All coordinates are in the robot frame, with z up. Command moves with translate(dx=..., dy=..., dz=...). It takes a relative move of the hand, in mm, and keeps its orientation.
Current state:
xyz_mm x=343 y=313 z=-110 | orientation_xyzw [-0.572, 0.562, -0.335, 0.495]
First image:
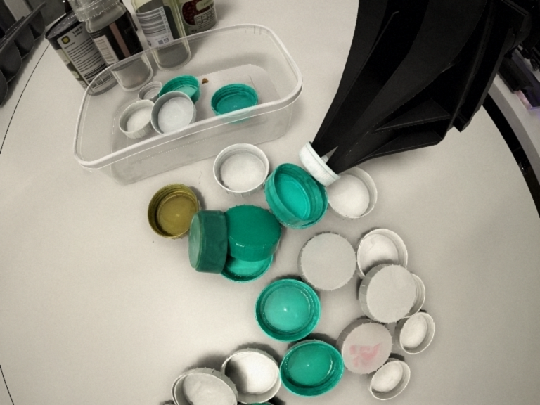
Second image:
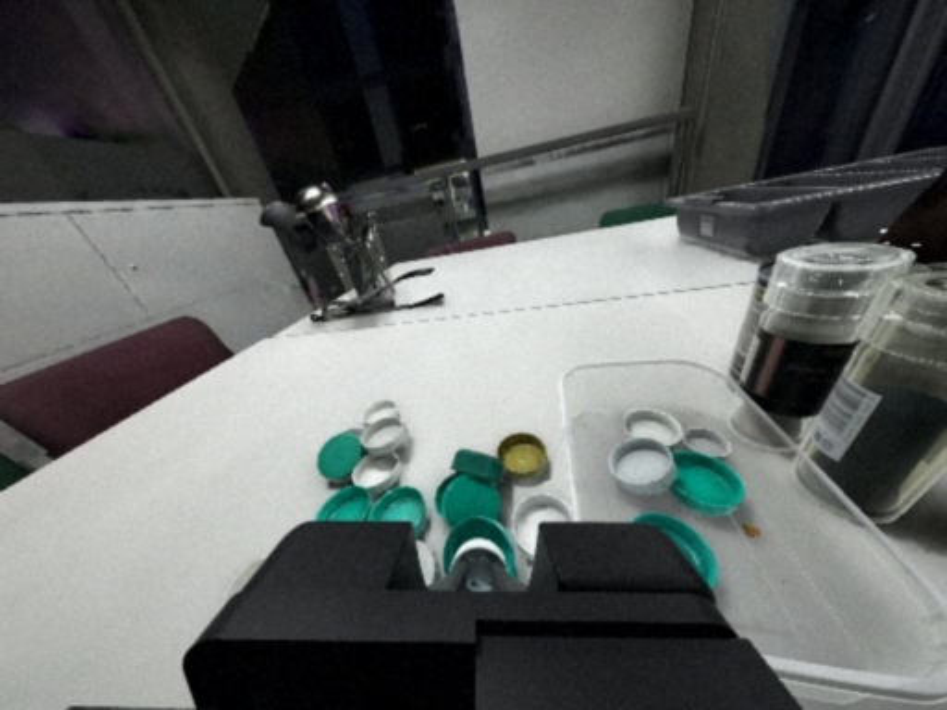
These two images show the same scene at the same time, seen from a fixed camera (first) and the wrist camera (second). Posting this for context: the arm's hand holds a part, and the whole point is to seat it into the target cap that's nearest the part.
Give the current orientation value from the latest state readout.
[-0.572, 0.562, -0.335, 0.495]

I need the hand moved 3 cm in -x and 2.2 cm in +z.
translate(dx=-30, dy=0, dz=22)
